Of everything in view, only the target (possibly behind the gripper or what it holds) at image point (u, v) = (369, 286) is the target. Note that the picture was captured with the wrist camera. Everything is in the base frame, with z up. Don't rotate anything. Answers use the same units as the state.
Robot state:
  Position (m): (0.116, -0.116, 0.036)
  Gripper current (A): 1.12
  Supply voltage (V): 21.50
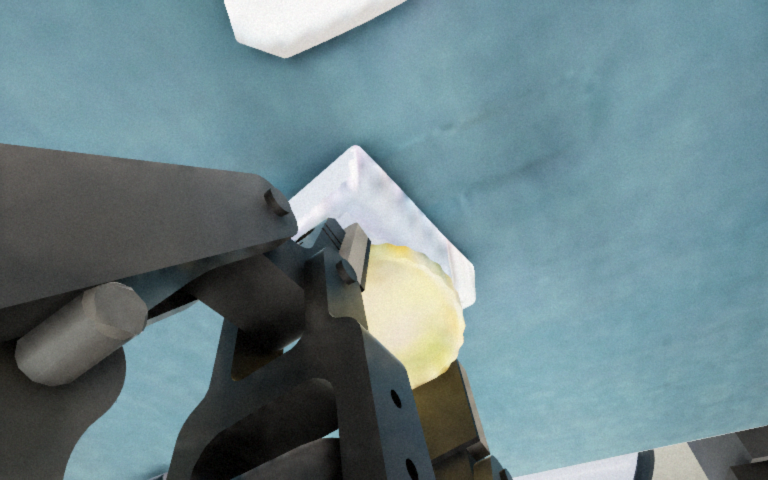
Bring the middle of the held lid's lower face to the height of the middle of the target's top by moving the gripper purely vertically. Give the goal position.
(0.116, -0.116, 0.018)
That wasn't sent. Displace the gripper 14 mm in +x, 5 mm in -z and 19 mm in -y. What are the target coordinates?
(0.130, -0.135, 0.031)
